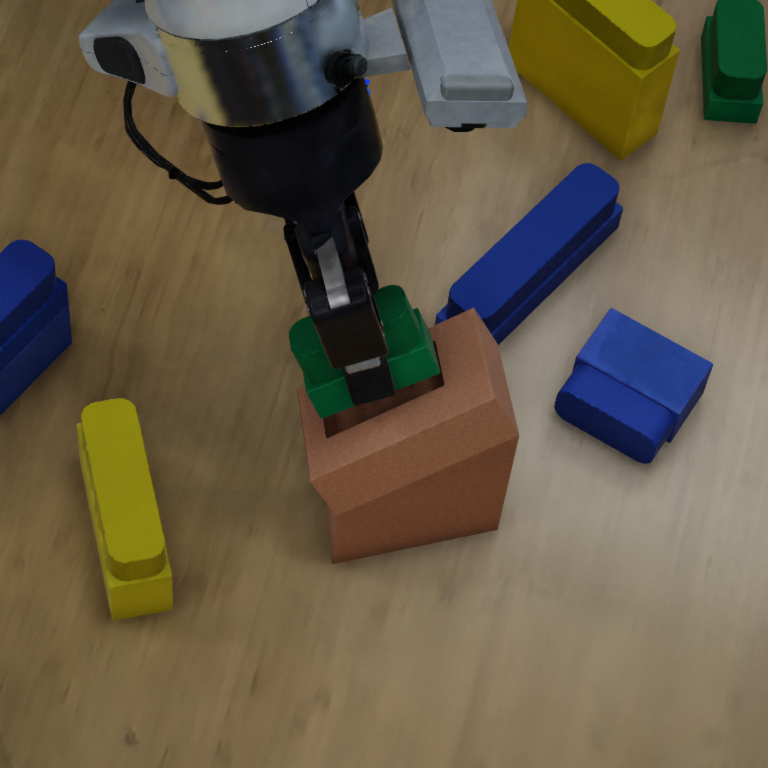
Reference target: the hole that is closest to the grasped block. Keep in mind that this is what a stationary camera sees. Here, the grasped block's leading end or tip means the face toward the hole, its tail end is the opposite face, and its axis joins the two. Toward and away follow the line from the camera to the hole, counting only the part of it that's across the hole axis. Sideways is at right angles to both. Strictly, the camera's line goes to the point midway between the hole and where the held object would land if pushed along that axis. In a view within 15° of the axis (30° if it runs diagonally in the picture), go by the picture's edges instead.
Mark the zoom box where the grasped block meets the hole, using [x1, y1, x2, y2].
[270, 270, 510, 510]
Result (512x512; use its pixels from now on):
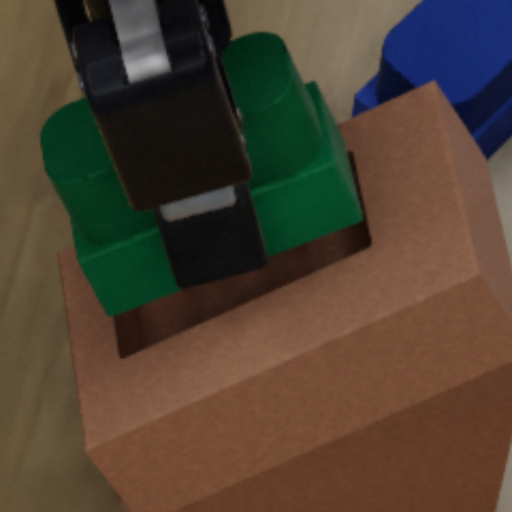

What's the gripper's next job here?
Tilt the grasped block's tail end 7 degrees left, pivoting on its leading end. Move the grasped block 1.8 mm left. Then push it straight in.

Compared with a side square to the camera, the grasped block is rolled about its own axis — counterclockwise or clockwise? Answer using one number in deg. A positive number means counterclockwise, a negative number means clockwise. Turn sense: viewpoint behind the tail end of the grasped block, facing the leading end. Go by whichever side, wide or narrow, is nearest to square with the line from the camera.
-10

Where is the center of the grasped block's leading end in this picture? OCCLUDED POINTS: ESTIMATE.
[226, 227]

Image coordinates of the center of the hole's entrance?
[236, 254]

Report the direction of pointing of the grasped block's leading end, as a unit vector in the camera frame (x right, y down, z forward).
[0.35, 0.69, 0.63]

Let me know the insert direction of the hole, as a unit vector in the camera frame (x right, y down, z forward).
[0.44, 0.62, 0.65]

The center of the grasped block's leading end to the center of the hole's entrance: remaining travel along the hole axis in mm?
8.7 mm

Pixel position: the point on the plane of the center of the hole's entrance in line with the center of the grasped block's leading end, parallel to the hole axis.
[243, 250]
